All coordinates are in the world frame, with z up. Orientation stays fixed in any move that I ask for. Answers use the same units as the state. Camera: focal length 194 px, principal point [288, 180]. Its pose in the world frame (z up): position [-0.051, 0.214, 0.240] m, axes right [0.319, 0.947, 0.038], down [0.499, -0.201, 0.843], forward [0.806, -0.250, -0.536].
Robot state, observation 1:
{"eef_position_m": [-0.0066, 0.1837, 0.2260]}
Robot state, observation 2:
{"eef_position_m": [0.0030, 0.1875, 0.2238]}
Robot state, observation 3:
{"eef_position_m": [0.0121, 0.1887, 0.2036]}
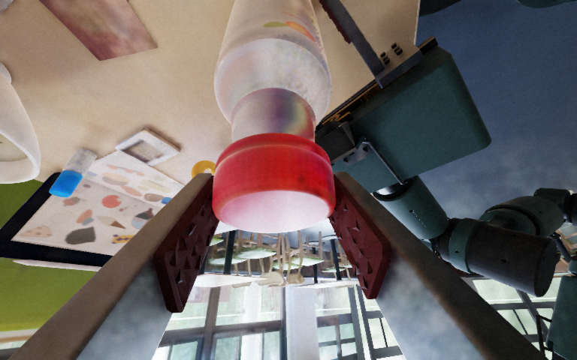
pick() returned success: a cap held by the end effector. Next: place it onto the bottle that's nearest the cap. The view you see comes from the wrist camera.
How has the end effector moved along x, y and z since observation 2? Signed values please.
[0.0091, 0.0012, -0.0202]
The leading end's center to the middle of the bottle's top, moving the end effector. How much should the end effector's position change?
[0.0043, -0.0020, -0.0165]
